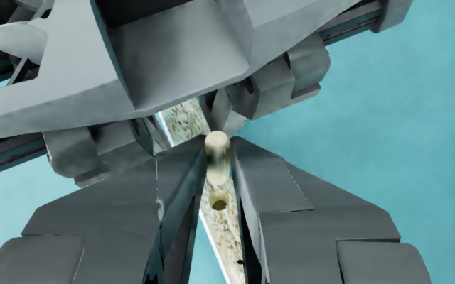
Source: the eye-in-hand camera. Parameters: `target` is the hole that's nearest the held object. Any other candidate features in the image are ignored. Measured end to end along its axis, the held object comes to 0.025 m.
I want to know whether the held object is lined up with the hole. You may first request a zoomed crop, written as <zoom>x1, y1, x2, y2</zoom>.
<zoom>140, 120, 270, 250</zoom>
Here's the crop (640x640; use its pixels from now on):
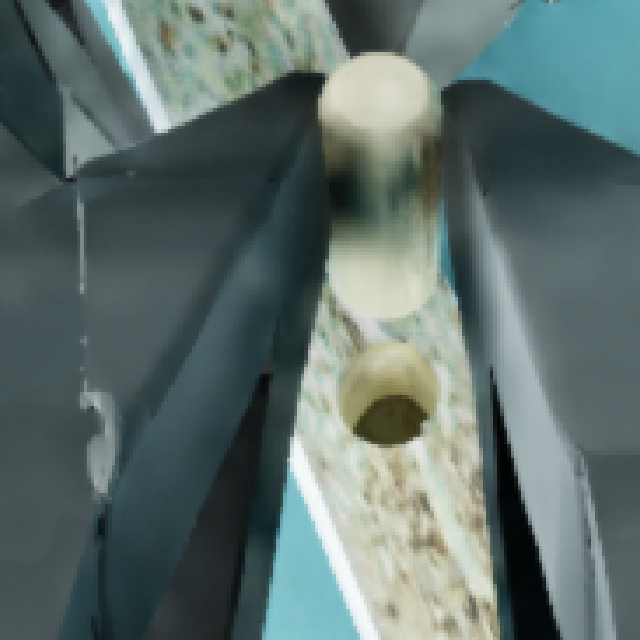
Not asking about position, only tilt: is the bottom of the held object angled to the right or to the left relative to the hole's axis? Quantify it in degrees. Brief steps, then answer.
Bottom at [383, 284]
20 mm back along its center line: [380, 129]
If it were straight, that would be at [375, 197]
The difference has a component of 4.8 px to the right
At about 15.4 px/mm, that's 4.8 / 15.4 = 0.3 mm
Its back end leans asin(0.3 / 20) = 1° that way, so its bottom points to the left
So: 1 degree left
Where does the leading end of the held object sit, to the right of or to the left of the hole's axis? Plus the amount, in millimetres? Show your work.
Bottom at [383, 284], hole at [389, 393]
Gap along the axis ≈ 15.3 mm
Pushed straight in, it lands at [388, 339]
Its miss has a component of 1.2 px to the left
Scale that way ≈ 12.87 px/mm
Offset = 1.2 / 12.87 = 0.1 mm
So: 0.1 mm left
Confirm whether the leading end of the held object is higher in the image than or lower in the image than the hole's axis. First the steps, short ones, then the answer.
Bottom at [383, 284], hole at [389, 393]
Gap along the axis ≈ 15.3 mm
Pushed straight in, it lands at [388, 339]
Its miss has a component of 54.0 px toward the top of the picture
Scale that way ≈ 12.54 px/mm
Offset = 54.0 / 12.54 = 4.3 mm
So: higher
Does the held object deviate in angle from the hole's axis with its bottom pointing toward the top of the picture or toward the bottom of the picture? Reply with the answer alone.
down
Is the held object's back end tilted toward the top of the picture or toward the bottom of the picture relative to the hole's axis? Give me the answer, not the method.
up
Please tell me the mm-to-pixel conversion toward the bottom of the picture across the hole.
12.6
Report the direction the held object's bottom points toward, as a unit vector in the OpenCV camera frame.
[-0.01, 0.57, 0.82]
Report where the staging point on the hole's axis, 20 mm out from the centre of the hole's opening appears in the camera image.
[382, 325]
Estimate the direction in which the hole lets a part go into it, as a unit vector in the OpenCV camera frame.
[0.01, 0.35, 0.94]
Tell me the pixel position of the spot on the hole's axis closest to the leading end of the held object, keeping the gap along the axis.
[384, 342]
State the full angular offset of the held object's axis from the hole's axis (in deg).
14
